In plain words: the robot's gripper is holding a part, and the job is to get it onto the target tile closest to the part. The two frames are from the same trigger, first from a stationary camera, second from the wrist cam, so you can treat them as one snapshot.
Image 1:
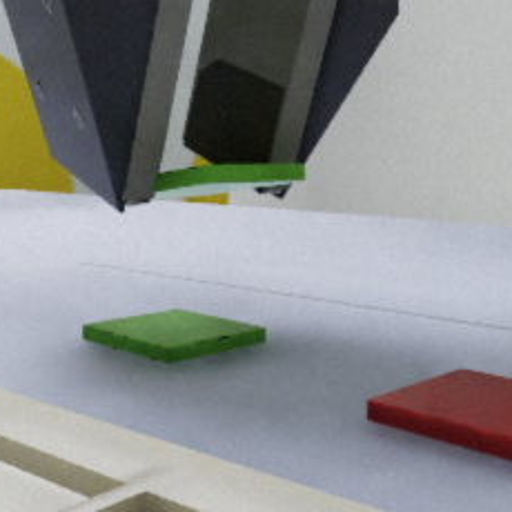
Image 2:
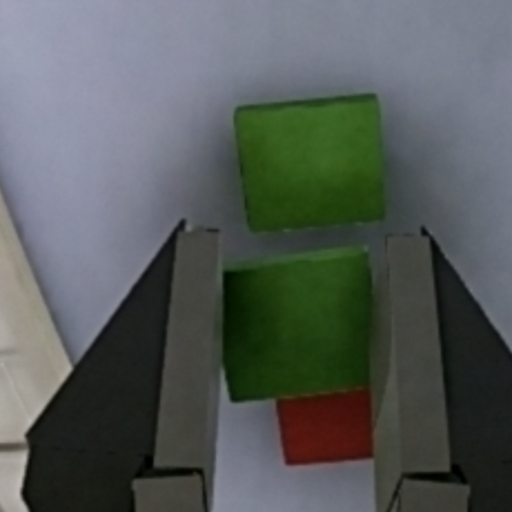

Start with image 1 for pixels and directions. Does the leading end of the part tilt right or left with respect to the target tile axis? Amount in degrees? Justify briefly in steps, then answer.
Leading end at x=204, y=190
10 mm back along its center line: x=198, y=134
If it were straight, that would be at x=204, y=133
The difference has a component of 5.7 px left
At about 5.72 px/mm, that's 5.7 / 5.72 = 1.0 mm
Its tail end leans asin(1.0 / 10) = 6° that way, so its leading end points right
So: right, 6°
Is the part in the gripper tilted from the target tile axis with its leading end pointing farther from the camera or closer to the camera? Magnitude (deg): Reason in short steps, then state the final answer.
If it were straight, the part would be seen about 87° from end-on
It's seen about 93° from end-on
Its tail end leans 93 - 87 = 6° farther from the camera, so its leading end points closer to the camera
So: closer, 6°
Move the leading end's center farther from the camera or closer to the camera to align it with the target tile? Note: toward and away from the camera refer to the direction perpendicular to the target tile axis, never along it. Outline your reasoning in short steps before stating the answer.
Image 1: leading end at x=204, y=190, target tile at x=173, y=326
Image 2: leading end at x=296, y=323, target tile at x=312, y=169
Let g be the gap along the axis, d the offset away from image 1's camera, and s the offset to the right in image 1
s ≈ 5.6 mm
In image 1 it looks 23.6 mm out along the axis: 0.98 g + 0.21 d = 23.6
In image 2 it looks 24.9 mm out along the axis: 0.5 g - 0.64 d + 0.58 s = 24.9
Solving: g = 26.8 mm, d = -12.9 mm
So: farther
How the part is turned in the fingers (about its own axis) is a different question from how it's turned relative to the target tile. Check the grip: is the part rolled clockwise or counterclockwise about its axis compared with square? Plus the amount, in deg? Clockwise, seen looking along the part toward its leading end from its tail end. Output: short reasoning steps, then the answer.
Across its leading end, its midline runs from x=154, y=198 to x=260, y=181
Square in the fingers, that would run from x=163, y=197 to x=251, y=182
So it's rolled about 10° counterclockwise
So: counterclockwise, 10°
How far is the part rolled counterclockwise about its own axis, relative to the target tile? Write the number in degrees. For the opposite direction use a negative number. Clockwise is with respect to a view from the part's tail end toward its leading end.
3
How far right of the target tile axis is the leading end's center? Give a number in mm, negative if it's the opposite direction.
5.6
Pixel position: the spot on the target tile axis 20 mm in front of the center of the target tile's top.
x=173, y=223
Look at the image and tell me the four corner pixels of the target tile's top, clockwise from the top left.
x=79, y=324, x=177, y=308, x=269, y=327, x=168, y=348
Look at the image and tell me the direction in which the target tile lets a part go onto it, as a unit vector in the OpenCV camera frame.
[0.00, 1.00, 0.10]
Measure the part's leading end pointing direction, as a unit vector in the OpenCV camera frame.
[0.10, 1.00, -0.02]
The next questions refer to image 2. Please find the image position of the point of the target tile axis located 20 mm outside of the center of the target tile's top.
x=317, y=231
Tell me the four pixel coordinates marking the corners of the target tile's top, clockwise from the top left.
x=231, y=112, x=380, y=98, x=387, y=222, x=248, y=235
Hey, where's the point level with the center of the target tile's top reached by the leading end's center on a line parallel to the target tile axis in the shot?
x=293, y=232
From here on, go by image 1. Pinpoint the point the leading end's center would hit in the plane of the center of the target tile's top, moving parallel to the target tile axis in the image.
x=203, y=341
